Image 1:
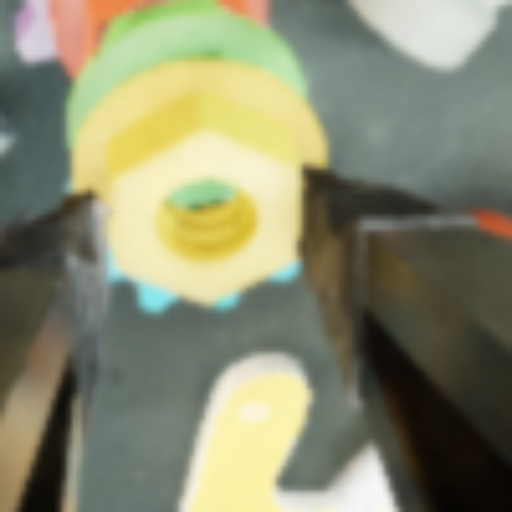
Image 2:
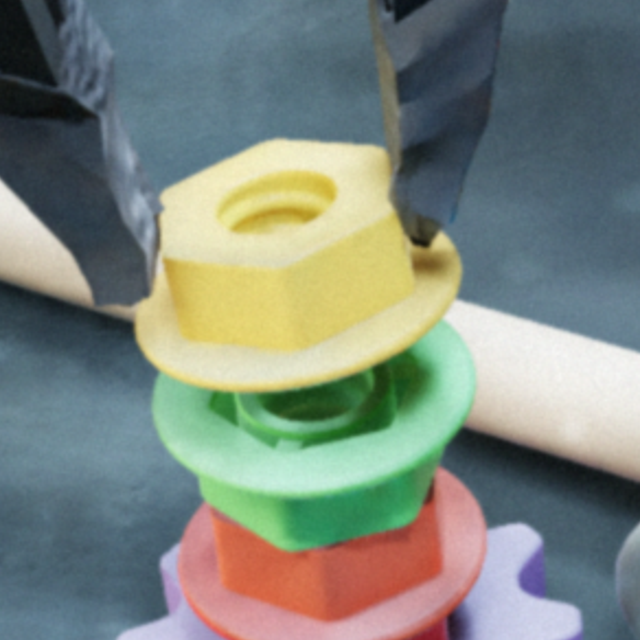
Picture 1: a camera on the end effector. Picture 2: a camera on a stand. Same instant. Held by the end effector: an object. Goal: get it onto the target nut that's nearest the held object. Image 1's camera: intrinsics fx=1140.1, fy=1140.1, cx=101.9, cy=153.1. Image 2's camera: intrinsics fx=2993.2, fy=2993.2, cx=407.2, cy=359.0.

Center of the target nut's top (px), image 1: (187, 119)
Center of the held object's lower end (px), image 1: (198, 168)
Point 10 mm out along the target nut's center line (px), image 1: (199, 163)
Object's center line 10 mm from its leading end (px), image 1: (204, 211)
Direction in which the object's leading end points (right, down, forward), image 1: [-0.01, -0.53, 0.85]
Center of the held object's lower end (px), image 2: (299, 303)
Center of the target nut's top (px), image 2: (313, 381)
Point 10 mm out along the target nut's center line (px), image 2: (303, 306)
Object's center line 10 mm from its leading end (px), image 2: (280, 221)
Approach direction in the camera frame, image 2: [0.08, 0.78, 0.62]
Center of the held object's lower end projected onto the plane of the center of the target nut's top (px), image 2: (310, 383)
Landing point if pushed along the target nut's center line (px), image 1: (185, 121)
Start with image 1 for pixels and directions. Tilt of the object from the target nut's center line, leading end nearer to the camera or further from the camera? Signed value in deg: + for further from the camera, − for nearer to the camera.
7.6
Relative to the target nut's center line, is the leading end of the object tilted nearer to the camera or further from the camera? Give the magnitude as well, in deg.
7.6° further
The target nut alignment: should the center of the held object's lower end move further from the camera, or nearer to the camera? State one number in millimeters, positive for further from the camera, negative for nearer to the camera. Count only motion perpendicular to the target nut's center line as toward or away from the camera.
-0.2
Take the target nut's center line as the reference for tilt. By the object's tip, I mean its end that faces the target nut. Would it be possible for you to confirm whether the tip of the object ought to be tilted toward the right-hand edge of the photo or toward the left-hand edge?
It ought to be tilted toward the left-hand edge.
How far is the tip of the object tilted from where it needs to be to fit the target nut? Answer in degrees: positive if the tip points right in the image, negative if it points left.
+3.7°
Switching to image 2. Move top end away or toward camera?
toward
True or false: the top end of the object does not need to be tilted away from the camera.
True
